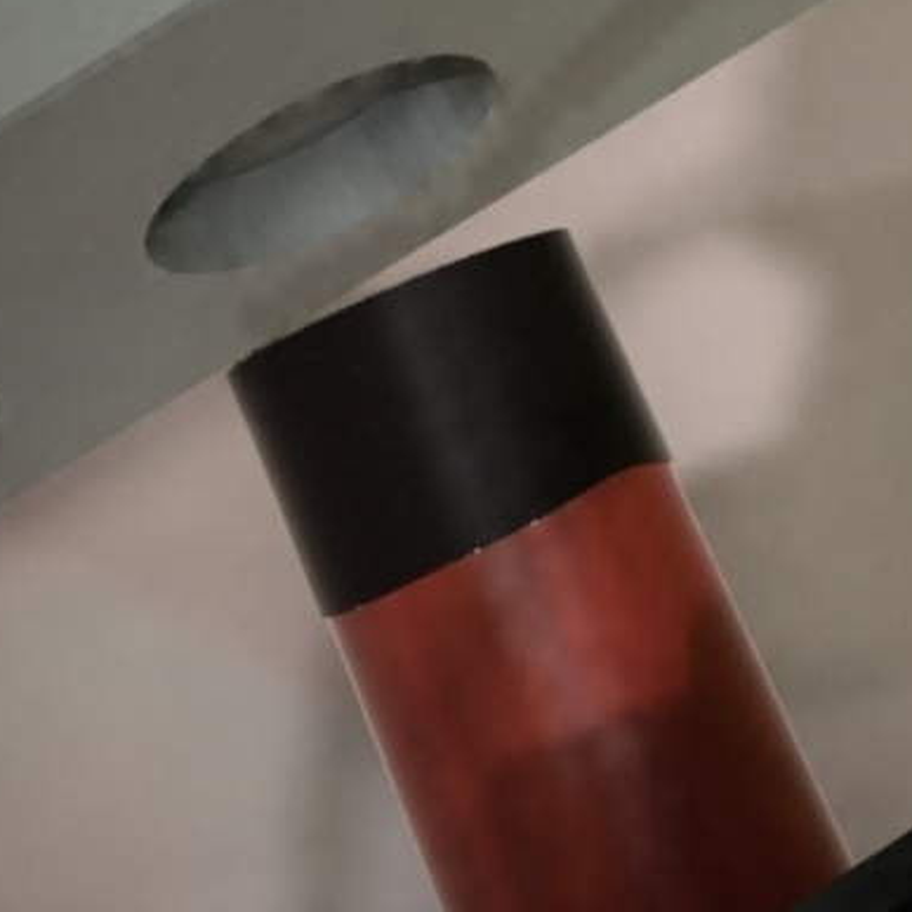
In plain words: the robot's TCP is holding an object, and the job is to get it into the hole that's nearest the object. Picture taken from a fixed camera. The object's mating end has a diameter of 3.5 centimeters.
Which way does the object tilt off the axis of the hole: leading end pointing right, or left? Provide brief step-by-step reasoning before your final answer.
Leading end at [399, 301]
50 mm back along its center line: [610, 800]
If it were straight, that would be at [662, 782]
The difference has a component of 55.0 px left
At about 11.28 px/mm, that's 55.0 / 11.28 = 4.9 mm
Its tail end leans asin(4.9 / 50) = 6° that way, so its leading end points right
So: Right
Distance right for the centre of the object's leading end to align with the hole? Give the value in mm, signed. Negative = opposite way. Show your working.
Leading end at [399, 301], hole at [325, 168]
Gap along the axis ≈ 15.0 mm
Pushed straight in, it lands at [327, 169]
Its miss has a component of 1.1 px right
Scale that way ≈ 10.49 px/mm
Offset = 1.1 / 10.49 = 0.1 mm
So: -0.1
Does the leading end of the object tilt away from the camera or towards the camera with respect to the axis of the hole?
Towards
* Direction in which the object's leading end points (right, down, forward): [-0.40, -0.91, 0.10]
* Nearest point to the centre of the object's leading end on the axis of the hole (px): [397, 300]
